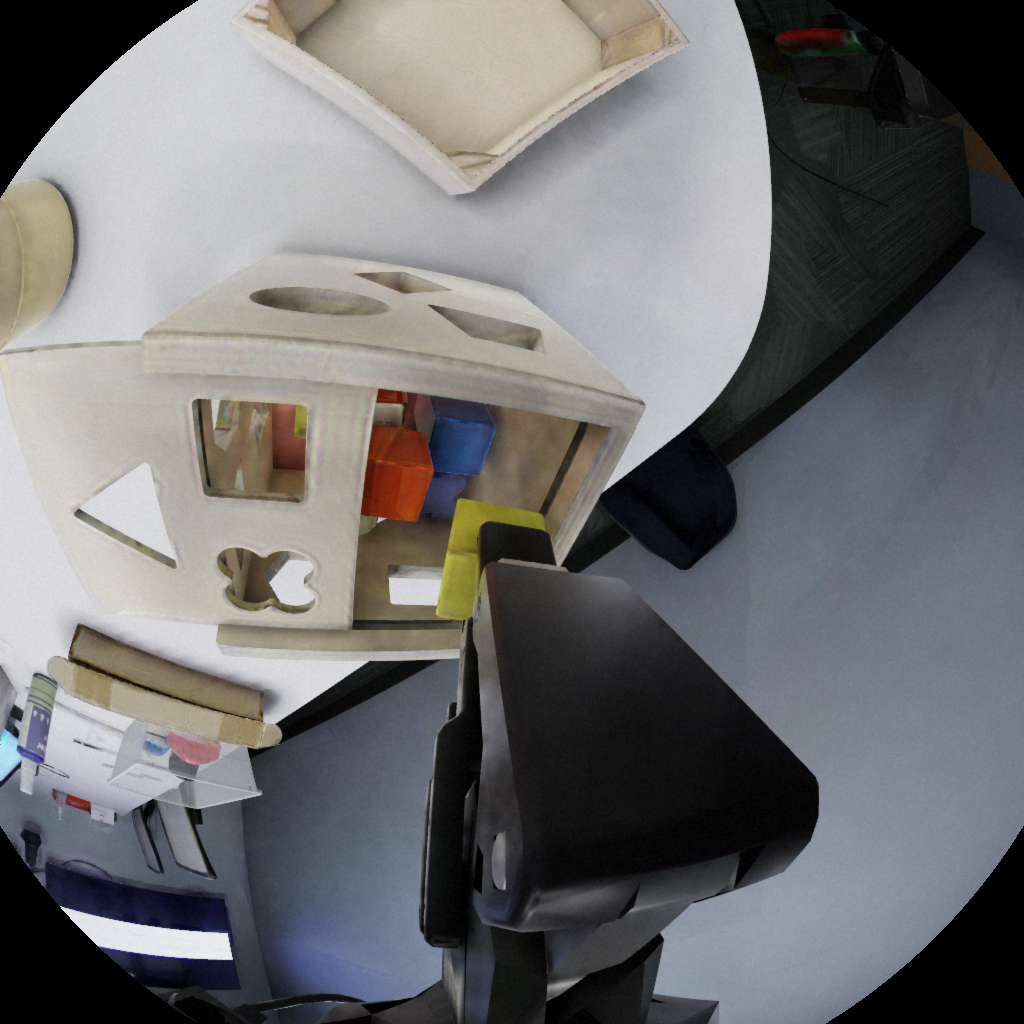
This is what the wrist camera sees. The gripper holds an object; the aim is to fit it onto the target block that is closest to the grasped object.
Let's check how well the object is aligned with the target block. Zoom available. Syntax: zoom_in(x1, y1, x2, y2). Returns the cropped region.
zoom_in(360, 360, 630, 630)
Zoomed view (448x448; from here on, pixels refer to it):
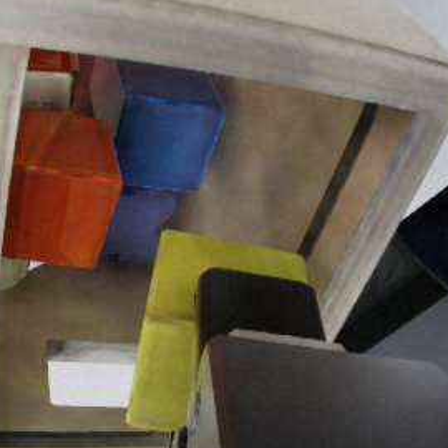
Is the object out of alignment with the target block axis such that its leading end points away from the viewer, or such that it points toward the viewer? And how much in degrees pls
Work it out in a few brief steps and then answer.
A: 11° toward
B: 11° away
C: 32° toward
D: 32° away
Leading end at (219, 296)
10 mm back along its center line: (217, 326)
If it were straight, that would be at (230, 330)
The difference has a component of 5.8 px toward the viewer
At about 3.04 px/mm, that's 5.8 / 3.04 = 1.9 mm
Its back end leans asin(1.9 / 10) = 11° that way, so its leading end points away from the viewer
Answer: B
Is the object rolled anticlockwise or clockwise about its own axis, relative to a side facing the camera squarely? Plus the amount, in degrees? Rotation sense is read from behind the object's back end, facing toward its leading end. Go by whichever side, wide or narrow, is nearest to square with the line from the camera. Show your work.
Across its leading end, its midline runs from (151, 282) to (286, 308)
Square to the camera, that would run from (150, 291) to (288, 300)
So it's rolled about 9° clockwise
Answer: 9° clockwise
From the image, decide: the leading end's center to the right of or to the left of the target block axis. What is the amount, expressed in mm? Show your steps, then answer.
Leading end at (219, 296), target block at (164, 148)
Gap along the axis ≈ 59.7 mm
Pushed straight on, it lands at (170, 143)
Its miss has a component of 6.4 px to the right
Scale that way ≈ 3.57 px/mm
Offset = 6.4 / 3.57 = 1.8 mm
Answer: 1.8 mm right
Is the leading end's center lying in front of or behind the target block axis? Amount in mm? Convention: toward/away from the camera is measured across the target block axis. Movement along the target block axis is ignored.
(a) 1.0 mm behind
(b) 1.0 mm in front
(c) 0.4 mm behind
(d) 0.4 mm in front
b
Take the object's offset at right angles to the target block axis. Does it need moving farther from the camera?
Yes.
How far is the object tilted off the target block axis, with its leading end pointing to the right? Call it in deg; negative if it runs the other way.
+14
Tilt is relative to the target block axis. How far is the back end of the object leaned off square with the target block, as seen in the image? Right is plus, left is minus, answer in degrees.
-14°
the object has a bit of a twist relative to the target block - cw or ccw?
ccw
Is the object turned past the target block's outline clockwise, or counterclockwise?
counterclockwise
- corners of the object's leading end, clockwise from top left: (162, 225), (305, 254), (269, 356), (141, 333)
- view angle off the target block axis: 35°
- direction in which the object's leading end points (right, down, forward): [0.00, -0.58, 0.81]
